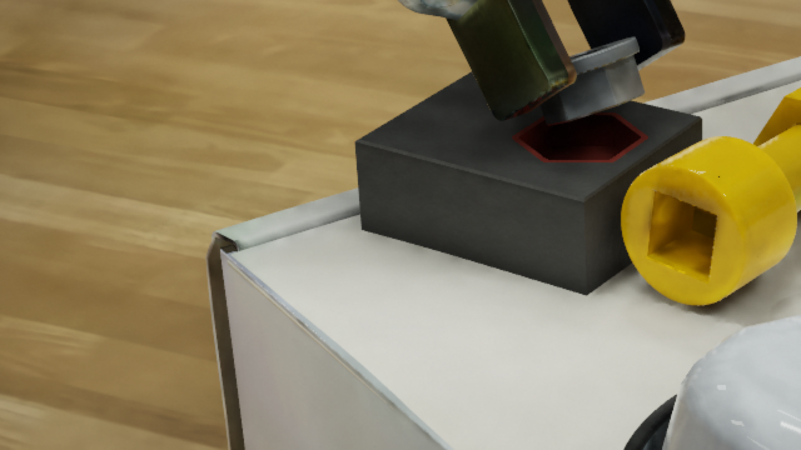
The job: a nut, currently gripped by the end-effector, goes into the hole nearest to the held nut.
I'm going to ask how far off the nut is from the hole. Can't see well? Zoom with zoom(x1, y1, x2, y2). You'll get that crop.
zoom(400, 0, 710, 310)
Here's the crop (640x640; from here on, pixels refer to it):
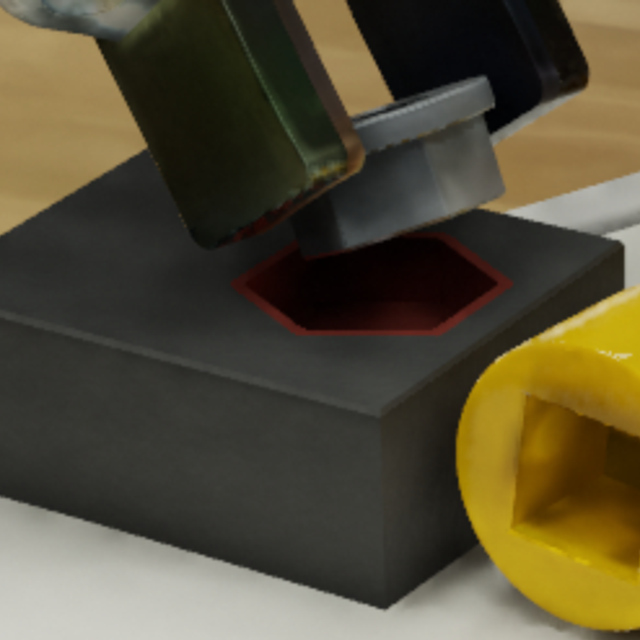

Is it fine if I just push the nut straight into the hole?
Not yet. Tilt the nut's top 16.7° right and 21.1° to the near side, pivoting on its leading end. Shift the nut 3.5 mm left. Then push it straight in.

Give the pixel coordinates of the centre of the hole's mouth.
[370, 283]

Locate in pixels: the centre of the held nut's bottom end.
[405, 228]

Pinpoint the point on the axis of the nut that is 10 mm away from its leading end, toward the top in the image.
[373, 132]

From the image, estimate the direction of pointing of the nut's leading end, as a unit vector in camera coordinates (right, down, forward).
[0.32, 0.94, 0.07]

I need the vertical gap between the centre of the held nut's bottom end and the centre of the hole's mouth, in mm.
6.3 mm

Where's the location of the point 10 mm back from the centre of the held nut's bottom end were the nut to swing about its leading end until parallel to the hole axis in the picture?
[402, 134]

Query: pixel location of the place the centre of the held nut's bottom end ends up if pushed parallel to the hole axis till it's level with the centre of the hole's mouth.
[406, 286]
